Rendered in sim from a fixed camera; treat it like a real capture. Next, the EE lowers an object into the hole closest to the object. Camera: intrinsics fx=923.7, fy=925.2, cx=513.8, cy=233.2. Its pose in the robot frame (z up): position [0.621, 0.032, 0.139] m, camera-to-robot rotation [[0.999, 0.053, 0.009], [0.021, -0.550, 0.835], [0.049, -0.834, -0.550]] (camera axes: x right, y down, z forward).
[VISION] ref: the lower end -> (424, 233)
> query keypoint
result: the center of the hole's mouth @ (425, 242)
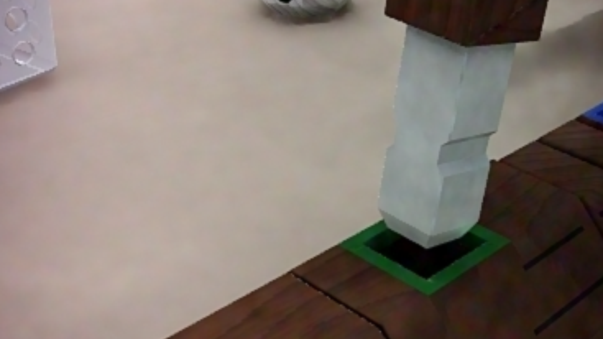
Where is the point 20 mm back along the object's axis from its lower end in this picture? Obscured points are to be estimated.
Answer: (446, 117)
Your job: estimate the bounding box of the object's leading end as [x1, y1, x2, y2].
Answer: [381, 215, 467, 252]
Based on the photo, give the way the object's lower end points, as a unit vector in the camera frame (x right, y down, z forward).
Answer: [-0.21, 0.89, 0.40]
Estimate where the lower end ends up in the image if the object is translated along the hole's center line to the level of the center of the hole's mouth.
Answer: (424, 258)
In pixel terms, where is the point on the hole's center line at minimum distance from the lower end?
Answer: (425, 217)
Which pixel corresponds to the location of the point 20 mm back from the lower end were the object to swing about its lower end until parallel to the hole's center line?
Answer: (424, 122)
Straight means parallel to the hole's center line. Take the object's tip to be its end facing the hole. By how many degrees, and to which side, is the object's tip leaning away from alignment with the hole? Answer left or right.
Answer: 10 degrees, left
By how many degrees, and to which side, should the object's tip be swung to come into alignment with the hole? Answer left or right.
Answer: 10 degrees, right
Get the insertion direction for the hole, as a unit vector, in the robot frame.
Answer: [0.00, 0.00, -1.00]
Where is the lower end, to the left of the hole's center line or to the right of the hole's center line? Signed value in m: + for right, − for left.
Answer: 0.000
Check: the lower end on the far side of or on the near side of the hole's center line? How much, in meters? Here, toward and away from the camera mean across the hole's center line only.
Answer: 0.005 m to the near side
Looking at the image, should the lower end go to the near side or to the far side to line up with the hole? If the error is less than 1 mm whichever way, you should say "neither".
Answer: far side
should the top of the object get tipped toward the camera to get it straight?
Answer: yes
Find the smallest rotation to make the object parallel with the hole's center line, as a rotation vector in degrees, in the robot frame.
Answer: [9, -9, 0]
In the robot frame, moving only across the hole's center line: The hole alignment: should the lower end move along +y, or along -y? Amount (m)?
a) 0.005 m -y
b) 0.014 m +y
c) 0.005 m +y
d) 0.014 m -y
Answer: c
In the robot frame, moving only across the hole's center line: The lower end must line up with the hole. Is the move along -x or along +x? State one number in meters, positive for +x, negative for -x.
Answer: 0.000
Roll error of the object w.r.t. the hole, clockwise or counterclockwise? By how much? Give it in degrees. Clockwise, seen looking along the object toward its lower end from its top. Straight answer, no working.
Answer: 1 degree counterclockwise
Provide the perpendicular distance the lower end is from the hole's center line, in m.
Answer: 0.005
